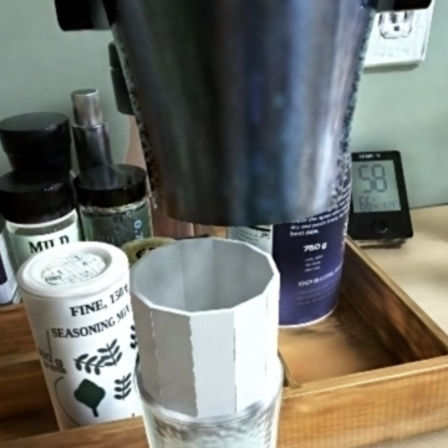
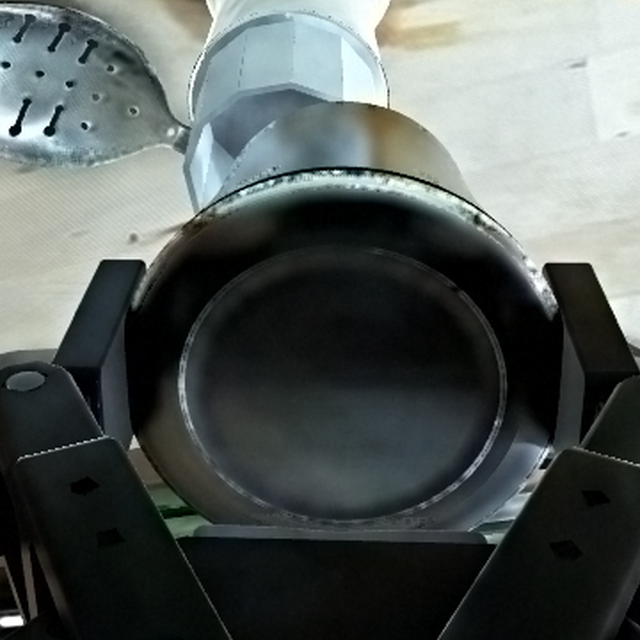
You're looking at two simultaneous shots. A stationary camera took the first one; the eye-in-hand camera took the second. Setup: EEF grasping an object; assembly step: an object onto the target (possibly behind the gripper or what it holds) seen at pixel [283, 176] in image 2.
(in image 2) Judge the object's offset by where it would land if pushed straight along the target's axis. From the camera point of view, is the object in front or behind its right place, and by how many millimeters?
In front, 2 mm

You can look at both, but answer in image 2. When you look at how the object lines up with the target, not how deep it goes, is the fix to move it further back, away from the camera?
Yes

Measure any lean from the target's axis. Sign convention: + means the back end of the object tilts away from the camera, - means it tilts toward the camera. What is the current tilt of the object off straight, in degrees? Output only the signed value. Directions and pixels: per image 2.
-6

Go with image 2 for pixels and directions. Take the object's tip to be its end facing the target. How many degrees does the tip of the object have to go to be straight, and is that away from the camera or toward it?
6°, toward the camera

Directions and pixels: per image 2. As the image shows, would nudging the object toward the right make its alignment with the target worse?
Yes

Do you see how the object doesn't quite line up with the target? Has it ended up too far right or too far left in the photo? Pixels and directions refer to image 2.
It's ended up too far right.

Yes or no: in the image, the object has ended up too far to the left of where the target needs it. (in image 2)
No
